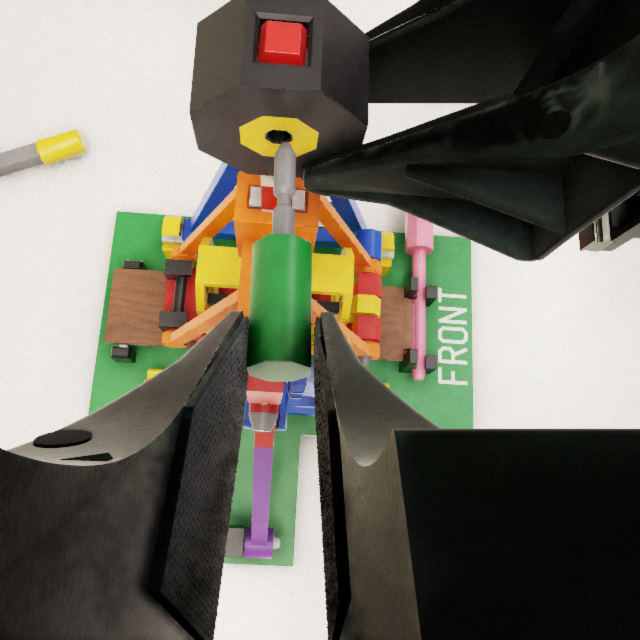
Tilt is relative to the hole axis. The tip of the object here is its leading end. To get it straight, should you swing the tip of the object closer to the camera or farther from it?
closer
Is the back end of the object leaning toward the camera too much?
Yes
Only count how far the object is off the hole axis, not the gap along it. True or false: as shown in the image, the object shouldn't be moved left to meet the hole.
False
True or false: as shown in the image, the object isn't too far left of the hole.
True
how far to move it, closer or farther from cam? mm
farther, 2.2 mm
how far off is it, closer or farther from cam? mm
closer, 2.2 mm
